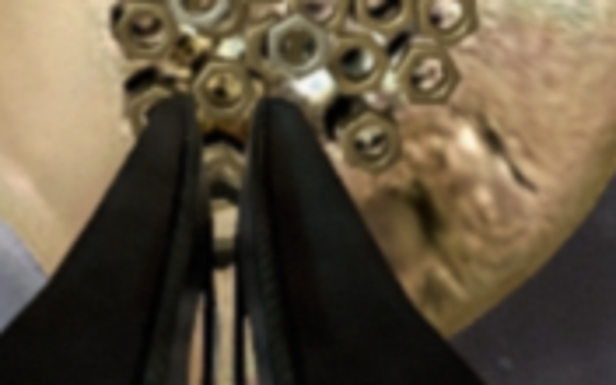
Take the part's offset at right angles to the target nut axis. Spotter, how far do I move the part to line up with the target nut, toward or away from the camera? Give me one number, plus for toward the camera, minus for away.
+2 mm

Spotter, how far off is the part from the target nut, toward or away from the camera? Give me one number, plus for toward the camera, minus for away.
-2 mm
